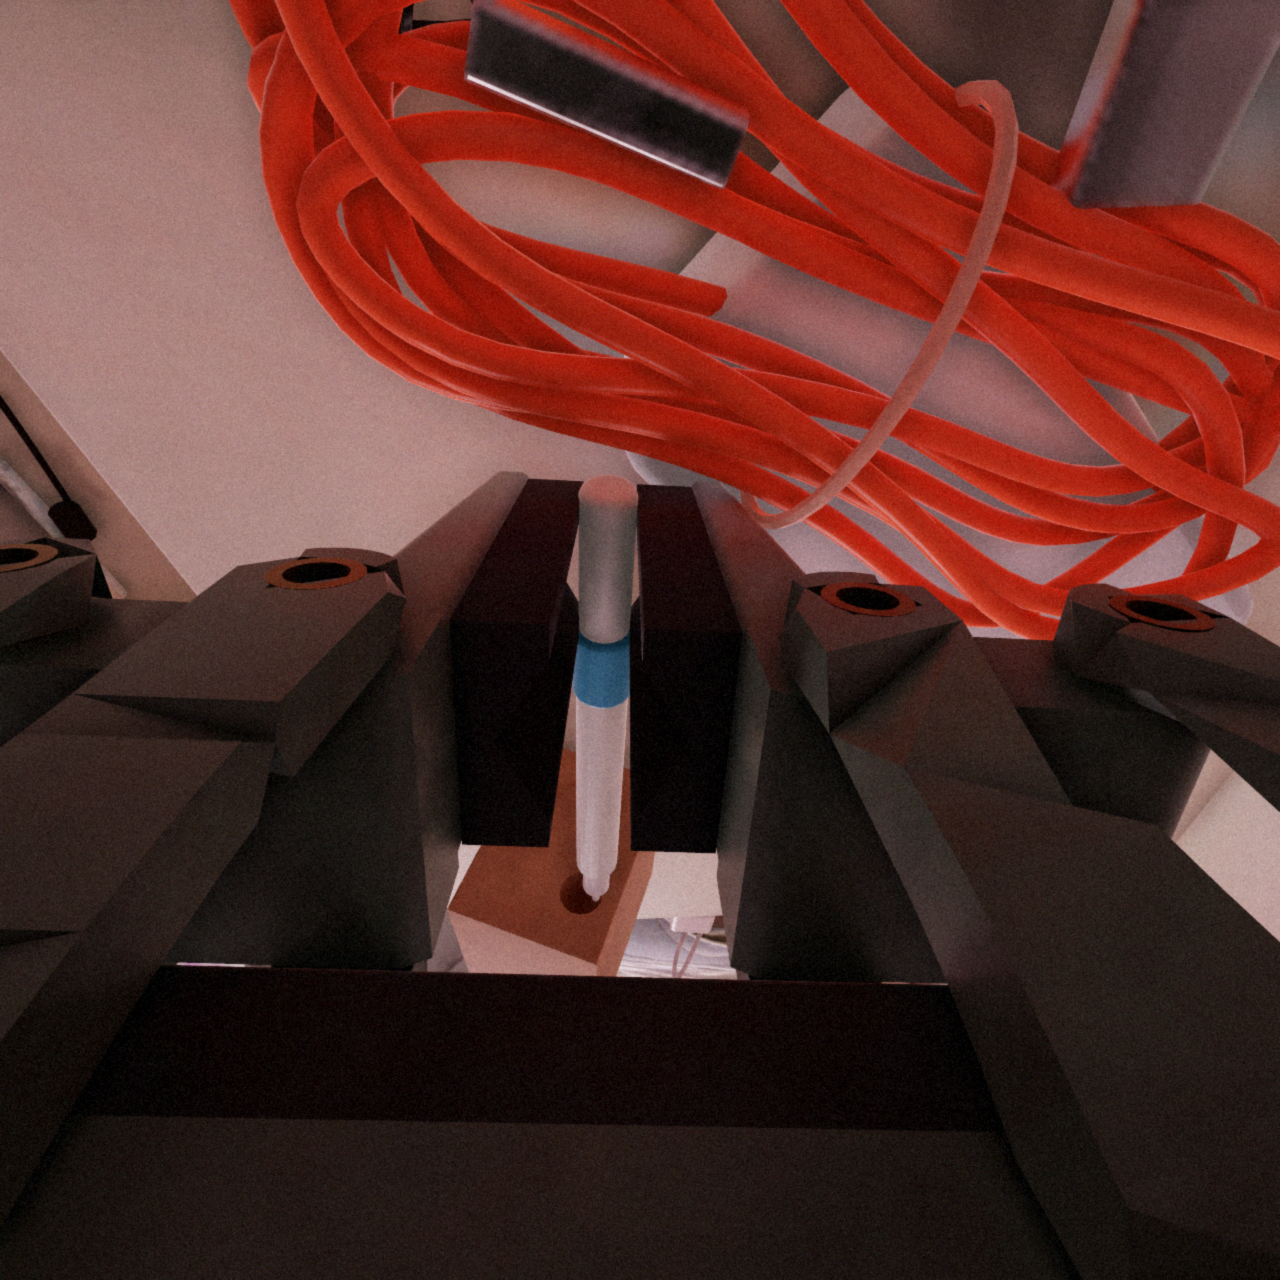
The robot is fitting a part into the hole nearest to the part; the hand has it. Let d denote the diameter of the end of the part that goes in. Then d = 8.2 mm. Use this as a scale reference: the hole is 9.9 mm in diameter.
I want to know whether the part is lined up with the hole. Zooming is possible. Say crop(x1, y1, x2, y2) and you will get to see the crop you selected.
crop(490, 800, 690, 1000)
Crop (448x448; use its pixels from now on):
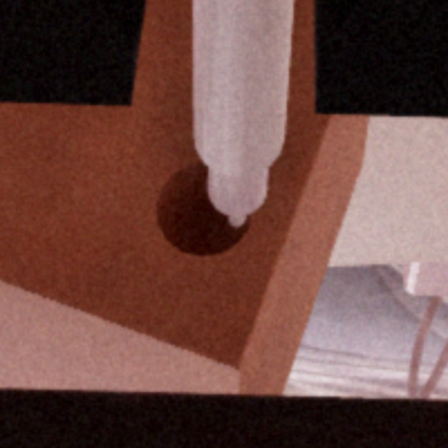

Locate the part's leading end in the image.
[236, 222]

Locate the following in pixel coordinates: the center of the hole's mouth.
[204, 208]

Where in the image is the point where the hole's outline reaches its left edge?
[155, 210]

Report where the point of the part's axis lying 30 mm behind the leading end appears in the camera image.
[242, 47]

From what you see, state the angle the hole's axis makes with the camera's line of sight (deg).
24 degrees

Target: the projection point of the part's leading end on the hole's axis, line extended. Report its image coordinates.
[204, 182]

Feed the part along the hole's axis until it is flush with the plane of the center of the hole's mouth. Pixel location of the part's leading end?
[236, 247]

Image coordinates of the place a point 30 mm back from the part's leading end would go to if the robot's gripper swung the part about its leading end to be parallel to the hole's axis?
[238, 71]

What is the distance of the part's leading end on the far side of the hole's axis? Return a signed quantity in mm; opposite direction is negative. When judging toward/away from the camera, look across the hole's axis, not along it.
-4.1

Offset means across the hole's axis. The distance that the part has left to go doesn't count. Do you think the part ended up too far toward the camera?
Yes

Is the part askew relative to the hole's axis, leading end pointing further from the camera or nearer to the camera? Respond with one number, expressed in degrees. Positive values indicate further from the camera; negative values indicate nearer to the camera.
-4

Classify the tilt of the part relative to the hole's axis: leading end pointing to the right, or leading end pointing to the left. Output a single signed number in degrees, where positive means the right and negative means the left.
-1

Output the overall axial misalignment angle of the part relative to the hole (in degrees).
5 degrees
